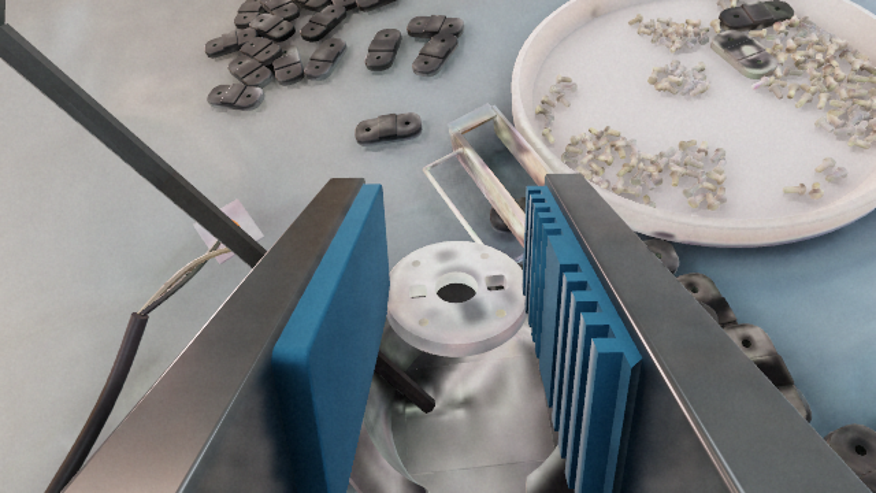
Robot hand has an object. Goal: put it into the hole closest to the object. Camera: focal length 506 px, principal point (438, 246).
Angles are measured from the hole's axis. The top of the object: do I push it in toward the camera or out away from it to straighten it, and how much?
In toward the camera, 14 degrees
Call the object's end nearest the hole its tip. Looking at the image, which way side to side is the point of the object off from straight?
Left
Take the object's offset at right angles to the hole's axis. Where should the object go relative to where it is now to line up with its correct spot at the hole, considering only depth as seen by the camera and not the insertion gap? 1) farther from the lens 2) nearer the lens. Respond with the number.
2
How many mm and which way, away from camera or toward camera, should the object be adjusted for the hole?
12 mm toward the camera.
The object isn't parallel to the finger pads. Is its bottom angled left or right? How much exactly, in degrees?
0°
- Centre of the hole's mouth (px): (463, 376)
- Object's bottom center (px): (456, 298)
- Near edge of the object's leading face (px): (476, 354)
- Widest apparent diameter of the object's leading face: 144 px
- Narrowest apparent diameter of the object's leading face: 106 px
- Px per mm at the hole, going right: 5.7
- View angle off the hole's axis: 20°
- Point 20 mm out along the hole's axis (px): (448, 329)
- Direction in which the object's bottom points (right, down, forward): [0.04, 0.75, 0.66]
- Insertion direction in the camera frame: [0.15, 0.54, 0.83]
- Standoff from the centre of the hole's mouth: 6 mm
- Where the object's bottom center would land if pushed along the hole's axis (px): (460, 313)
